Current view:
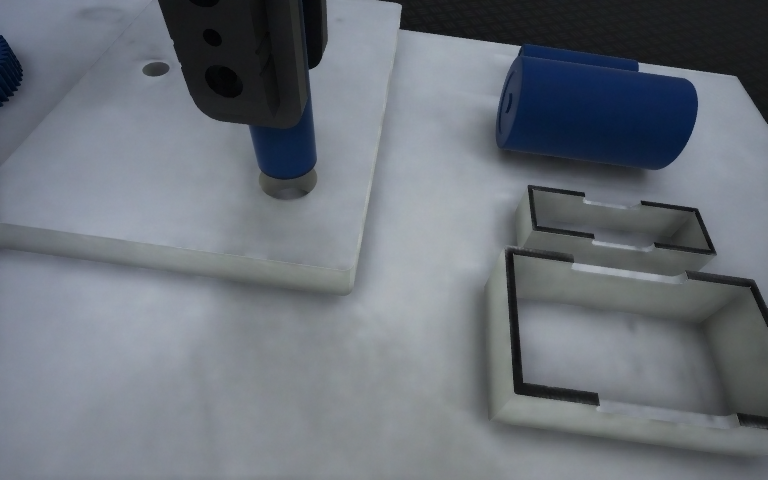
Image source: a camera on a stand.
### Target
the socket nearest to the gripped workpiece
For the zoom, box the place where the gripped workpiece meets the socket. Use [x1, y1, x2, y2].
[200, 120, 370, 290]
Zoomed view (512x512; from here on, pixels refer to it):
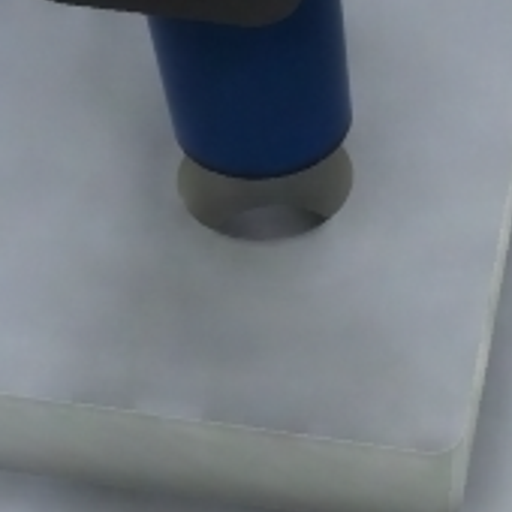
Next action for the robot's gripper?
Swing the gripped workpiece's upper end 2 degrees right, pivoting on its bottom. Move the gripped workpiece 0.0080 m farther from the camera. Then push it straight in.
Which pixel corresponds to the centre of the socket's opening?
[265, 175]
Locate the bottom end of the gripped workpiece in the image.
[263, 120]
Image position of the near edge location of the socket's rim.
[273, 238]
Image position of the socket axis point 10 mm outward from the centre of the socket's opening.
[256, 100]
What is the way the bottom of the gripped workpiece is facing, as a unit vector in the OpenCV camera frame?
[-0.05, 0.60, 0.80]
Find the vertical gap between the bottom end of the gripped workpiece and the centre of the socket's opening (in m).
0.0147
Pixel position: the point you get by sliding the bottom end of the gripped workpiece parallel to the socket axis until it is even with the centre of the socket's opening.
[277, 233]
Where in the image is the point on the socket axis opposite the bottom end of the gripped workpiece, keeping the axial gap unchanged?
[251, 61]
